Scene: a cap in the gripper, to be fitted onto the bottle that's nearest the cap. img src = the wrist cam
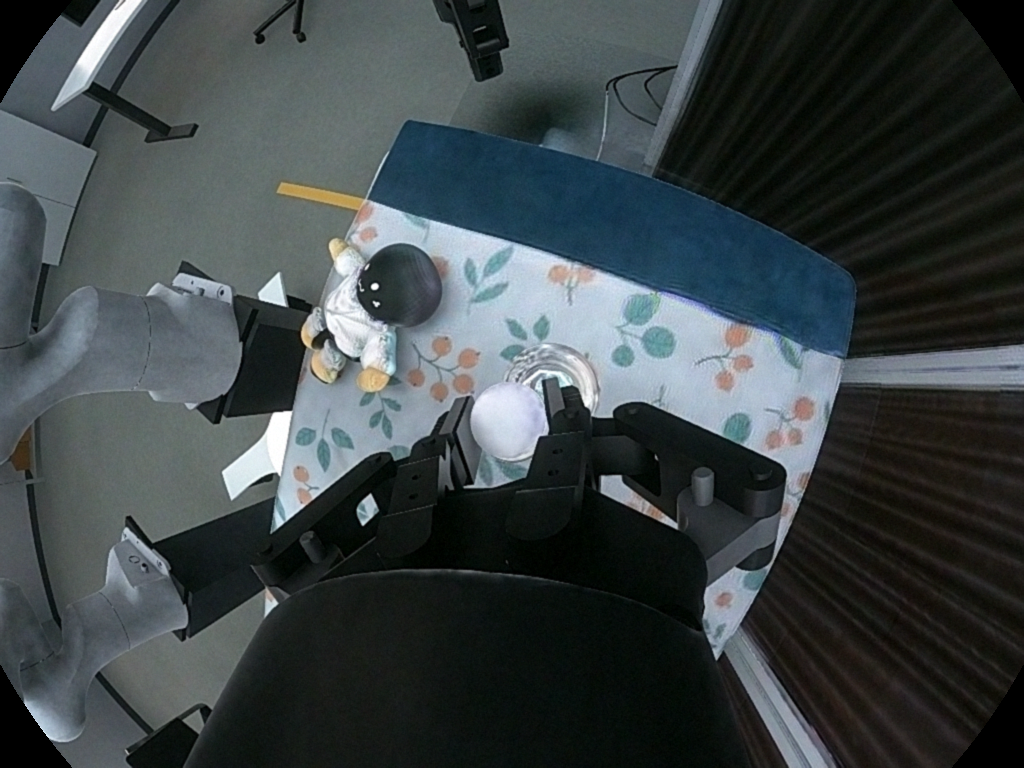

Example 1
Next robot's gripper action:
Swing the cap's back end 3° right and 15° down in the image, pivoting on its leading end. Shift the cap 12.7 mm right and 11.0 mm up in the image. Then guide it straight on.
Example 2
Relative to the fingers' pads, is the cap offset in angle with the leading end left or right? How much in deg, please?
0°
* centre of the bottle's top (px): (546, 396)
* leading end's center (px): (513, 425)
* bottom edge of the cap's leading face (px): (512, 463)
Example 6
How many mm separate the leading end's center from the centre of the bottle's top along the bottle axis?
Unclear from nearly end-on: about 19 to 39 mm. A side view would settle it.
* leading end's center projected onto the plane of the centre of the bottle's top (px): (519, 419)
